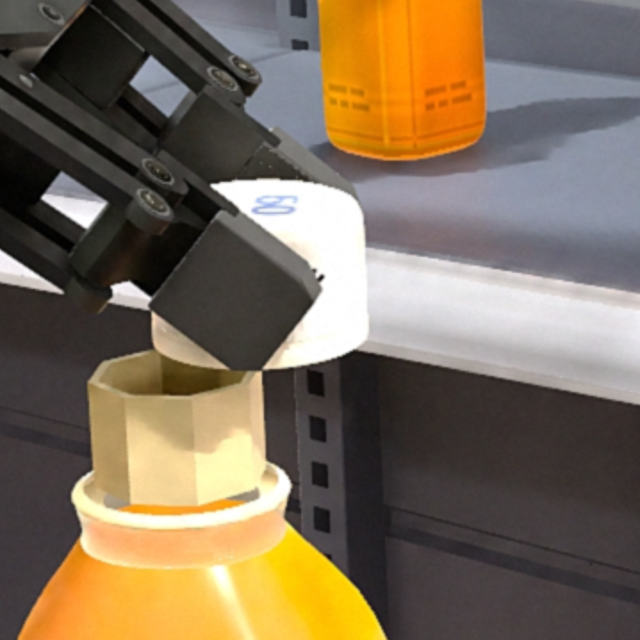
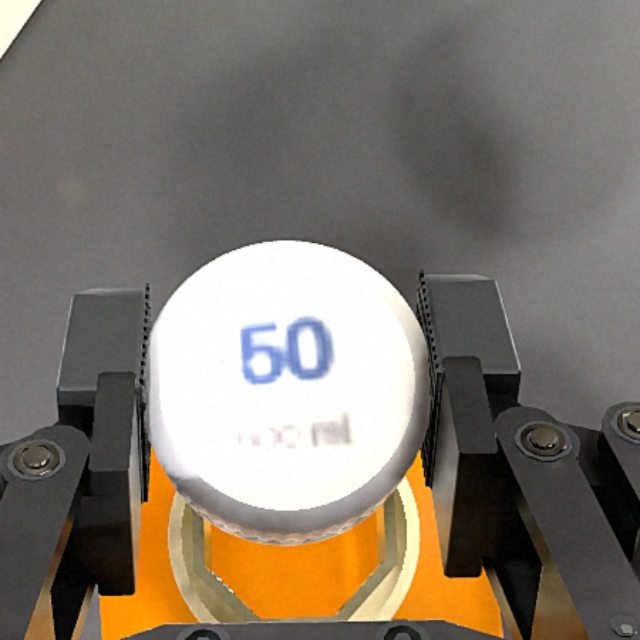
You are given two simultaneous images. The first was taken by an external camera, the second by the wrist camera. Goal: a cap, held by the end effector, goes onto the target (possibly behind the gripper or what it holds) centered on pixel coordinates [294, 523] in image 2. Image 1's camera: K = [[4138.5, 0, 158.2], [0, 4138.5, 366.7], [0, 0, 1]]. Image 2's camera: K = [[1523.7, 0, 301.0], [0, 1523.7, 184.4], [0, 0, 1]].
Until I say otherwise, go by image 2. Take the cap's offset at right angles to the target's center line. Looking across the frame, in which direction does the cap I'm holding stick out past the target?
To the left.
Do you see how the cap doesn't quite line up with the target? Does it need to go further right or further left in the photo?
It needs to go further right.
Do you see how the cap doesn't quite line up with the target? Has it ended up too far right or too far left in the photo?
It's ended up too far left.
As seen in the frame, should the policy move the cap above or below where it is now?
Below
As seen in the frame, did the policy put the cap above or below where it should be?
Above
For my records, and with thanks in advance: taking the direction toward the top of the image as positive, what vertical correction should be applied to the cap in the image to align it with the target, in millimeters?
-13.3 mm
